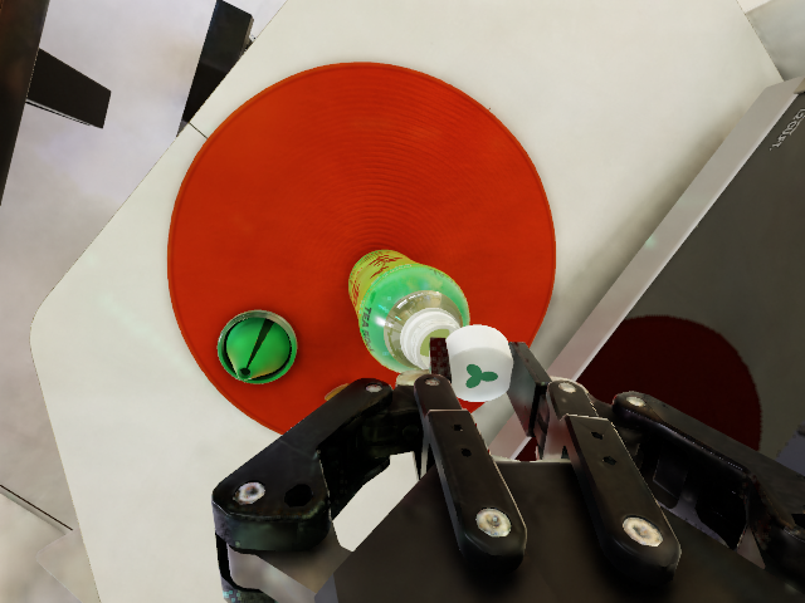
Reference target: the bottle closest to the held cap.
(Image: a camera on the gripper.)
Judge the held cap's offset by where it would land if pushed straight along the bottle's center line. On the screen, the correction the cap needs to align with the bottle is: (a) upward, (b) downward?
(b) downward
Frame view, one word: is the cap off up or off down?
up
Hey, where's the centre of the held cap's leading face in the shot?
(474, 352)
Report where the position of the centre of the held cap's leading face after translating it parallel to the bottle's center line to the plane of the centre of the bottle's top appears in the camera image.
(464, 343)
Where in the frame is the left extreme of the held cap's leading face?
(440, 349)
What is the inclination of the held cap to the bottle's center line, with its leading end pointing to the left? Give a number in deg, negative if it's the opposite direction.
-13
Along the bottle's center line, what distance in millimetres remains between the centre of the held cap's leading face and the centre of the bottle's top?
13.3 mm
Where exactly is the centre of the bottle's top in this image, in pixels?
(441, 350)
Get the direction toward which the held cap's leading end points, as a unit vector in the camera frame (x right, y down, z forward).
[0.04, -0.50, 0.87]
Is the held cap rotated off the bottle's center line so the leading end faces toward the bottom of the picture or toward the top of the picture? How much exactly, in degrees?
18° up
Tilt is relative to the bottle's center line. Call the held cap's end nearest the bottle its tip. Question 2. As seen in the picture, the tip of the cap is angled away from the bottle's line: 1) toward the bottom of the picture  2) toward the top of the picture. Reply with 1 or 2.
2
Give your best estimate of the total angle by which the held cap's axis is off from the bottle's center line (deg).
22
